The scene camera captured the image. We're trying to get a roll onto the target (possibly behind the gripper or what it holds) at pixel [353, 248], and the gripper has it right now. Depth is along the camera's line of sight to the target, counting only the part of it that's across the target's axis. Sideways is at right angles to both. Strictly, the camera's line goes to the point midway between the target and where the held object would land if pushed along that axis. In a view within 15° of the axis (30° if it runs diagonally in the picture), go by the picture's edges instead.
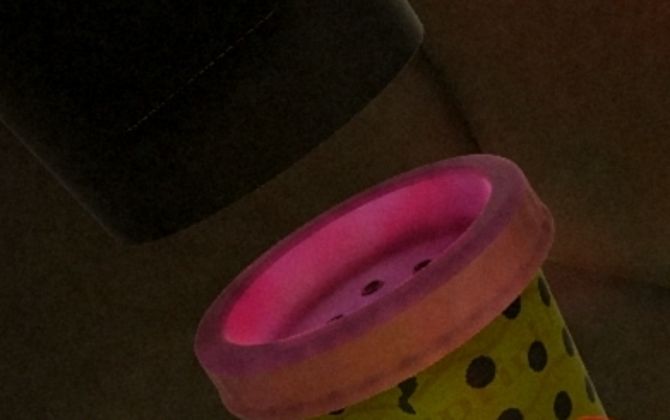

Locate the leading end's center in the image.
(270, 130)
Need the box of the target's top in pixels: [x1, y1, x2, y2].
[191, 151, 517, 365]
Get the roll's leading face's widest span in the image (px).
373 px
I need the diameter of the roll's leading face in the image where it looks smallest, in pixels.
78 px
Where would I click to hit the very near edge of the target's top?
(390, 304)
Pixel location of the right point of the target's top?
(511, 156)
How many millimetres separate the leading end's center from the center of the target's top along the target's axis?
17.7 mm
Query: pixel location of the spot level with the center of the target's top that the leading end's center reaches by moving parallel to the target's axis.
(348, 252)
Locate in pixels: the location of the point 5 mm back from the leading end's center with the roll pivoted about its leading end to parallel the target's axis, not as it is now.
(246, 93)
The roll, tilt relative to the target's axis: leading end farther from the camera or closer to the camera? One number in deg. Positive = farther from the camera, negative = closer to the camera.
1
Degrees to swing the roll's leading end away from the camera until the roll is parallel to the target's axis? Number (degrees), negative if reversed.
-1
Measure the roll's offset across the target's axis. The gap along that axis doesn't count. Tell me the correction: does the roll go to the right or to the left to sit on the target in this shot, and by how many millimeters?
To the right, 0.8 millimeters
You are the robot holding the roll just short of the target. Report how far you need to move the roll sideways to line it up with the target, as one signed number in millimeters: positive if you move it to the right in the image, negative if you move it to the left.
+0.8 mm
